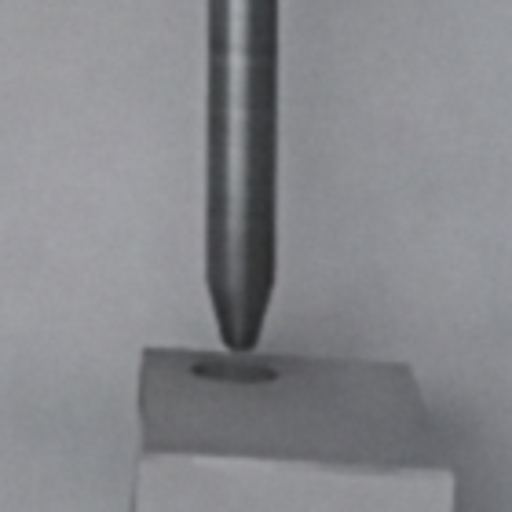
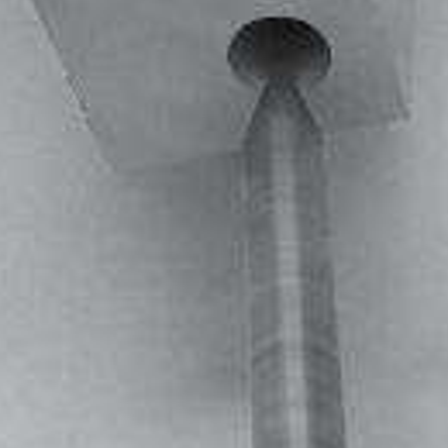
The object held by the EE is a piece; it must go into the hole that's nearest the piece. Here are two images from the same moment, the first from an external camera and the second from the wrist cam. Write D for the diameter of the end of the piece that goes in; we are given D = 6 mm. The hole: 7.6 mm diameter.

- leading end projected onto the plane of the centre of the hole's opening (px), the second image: (281, 73)
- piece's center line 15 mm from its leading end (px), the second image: (288, 247)
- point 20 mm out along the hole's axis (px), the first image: (252, 141)
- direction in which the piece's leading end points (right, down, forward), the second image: [-0.05, -0.78, 0.62]
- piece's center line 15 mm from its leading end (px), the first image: (241, 174)
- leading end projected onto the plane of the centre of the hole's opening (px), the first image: (238, 368)
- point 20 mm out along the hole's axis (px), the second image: (264, 253)
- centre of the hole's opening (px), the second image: (279, 56)
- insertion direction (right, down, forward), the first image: [-0.08, 0.99, 0.14]
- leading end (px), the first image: (240, 349)

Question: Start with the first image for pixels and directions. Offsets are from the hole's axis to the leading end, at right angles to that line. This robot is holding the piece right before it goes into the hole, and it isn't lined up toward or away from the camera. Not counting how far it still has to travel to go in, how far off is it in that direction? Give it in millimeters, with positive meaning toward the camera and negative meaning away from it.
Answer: -1.6 mm

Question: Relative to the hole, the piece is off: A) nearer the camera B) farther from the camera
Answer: B
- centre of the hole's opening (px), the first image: (235, 372)
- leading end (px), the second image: (280, 89)

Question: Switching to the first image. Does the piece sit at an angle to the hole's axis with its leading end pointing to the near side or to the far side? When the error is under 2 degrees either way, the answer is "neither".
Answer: near side

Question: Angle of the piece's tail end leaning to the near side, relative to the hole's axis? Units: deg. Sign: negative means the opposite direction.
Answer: -6

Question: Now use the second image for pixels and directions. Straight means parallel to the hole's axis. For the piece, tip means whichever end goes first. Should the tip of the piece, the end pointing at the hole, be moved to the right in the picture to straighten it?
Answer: Yes

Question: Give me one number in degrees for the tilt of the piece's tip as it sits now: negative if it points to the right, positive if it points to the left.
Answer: +5°

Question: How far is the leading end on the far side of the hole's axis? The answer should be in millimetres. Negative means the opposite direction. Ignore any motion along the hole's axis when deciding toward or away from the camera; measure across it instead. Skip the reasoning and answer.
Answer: 1.6

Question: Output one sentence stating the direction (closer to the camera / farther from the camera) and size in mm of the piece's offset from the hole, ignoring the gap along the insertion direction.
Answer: The piece is 1.6 mm farther from the camera.
